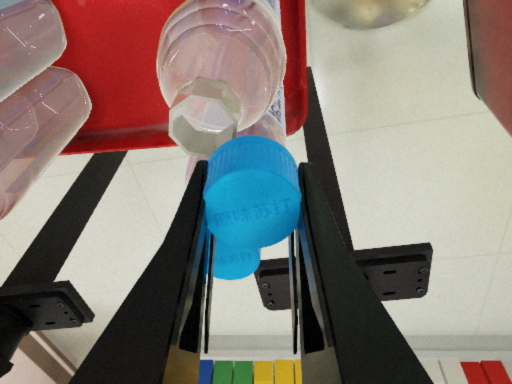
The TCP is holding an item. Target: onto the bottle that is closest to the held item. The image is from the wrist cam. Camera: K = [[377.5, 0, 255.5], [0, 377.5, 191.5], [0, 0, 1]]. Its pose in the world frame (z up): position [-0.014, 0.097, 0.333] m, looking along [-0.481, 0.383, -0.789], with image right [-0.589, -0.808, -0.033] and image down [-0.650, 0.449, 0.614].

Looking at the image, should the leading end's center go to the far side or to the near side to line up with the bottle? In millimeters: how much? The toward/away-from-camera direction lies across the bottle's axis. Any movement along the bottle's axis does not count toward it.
6.5 mm to the near side
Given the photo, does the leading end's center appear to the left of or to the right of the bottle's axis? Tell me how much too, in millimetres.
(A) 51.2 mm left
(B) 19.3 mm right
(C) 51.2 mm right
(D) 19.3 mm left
B
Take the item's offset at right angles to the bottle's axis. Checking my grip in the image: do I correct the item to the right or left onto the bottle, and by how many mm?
Left, 19.3 mm
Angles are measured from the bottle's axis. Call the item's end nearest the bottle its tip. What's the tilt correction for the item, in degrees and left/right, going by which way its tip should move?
2° right
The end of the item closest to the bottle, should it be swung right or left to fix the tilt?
It should be swung right.
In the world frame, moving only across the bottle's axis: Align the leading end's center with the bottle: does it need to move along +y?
yes
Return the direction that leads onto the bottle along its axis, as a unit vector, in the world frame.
[0.00, 0.00, -1.00]
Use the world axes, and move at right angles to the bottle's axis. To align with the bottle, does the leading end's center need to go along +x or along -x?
+x
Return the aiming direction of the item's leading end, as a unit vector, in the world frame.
[-0.02, 0.08, -1.00]
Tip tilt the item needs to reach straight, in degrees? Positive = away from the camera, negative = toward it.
-4°
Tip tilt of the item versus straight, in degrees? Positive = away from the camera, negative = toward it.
+4°
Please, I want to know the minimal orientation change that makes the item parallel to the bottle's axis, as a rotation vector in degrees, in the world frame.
[-4, -1, 0]
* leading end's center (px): (251, 177)
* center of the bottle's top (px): (202, 128)
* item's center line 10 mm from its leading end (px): (251, 194)
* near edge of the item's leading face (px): (260, 136)
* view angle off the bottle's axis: 30 deg
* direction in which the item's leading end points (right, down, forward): [-0.02, -0.57, 0.82]
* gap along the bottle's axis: 14.9 mm
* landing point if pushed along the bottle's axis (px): (253, 154)
